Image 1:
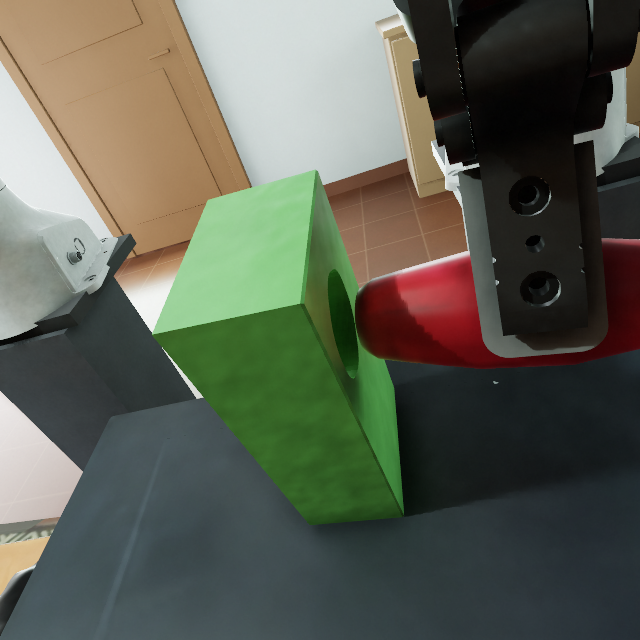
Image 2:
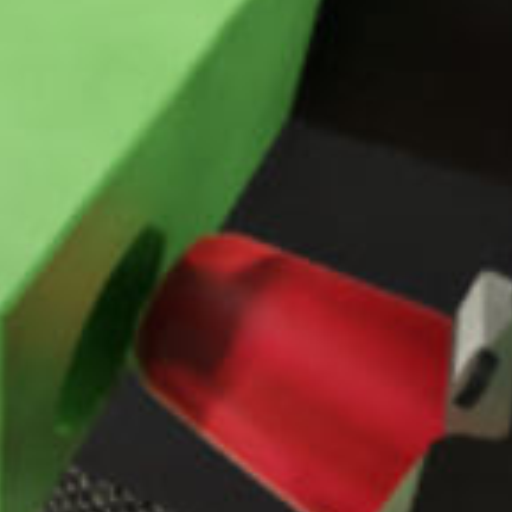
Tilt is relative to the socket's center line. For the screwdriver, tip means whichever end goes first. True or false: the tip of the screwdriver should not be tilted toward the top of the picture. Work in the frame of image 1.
True

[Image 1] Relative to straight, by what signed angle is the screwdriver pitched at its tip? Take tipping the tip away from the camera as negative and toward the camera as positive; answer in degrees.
-7°

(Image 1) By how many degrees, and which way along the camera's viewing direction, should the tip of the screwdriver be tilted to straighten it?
7° toward the camera

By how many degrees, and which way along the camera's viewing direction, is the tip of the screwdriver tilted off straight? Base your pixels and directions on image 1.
7° away from the camera

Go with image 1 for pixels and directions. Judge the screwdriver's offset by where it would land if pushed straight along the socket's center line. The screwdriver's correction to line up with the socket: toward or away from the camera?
Toward

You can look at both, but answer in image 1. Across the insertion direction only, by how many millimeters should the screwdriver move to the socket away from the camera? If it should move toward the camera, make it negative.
-6.1 mm
